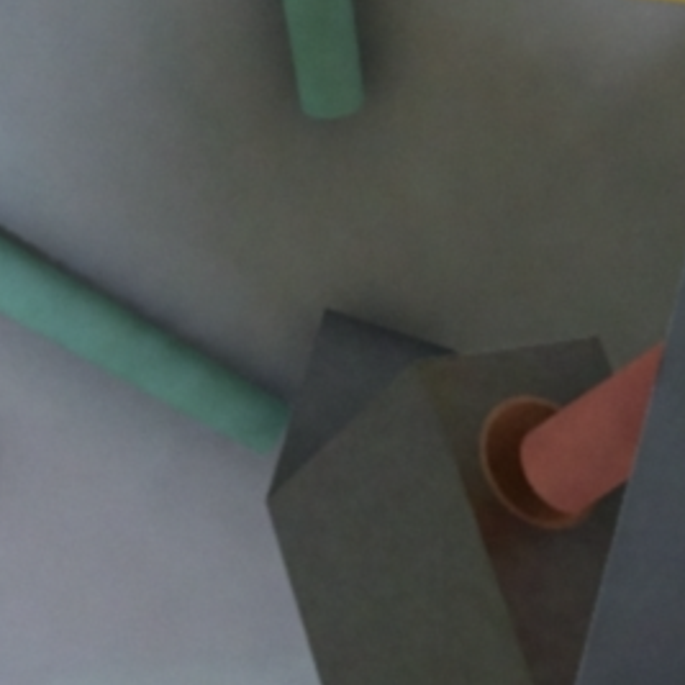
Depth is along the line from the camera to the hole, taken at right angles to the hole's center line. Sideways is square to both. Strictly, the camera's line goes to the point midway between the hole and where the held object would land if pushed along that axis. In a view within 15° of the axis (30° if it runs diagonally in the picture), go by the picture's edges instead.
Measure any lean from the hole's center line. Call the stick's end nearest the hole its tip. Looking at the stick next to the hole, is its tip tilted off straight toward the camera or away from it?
Its tip is tilted off toward the camera.
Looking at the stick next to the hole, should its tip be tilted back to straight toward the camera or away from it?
Its tip should be tilted back away from the camera.
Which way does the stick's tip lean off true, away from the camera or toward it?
Toward
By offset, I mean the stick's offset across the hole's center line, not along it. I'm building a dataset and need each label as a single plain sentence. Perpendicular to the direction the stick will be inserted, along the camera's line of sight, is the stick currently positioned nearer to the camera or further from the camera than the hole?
It is positioned nearer to the camera.
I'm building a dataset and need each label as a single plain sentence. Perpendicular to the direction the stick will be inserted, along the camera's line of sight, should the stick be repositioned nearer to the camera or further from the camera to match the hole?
It should be repositioned further from the camera.
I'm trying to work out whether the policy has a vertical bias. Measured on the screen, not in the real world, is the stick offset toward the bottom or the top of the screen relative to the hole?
Bottom
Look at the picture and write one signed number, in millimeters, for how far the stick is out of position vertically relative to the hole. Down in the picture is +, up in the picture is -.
+1.8 mm
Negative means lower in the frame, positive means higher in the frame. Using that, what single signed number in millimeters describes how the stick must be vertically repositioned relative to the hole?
+1.8 mm
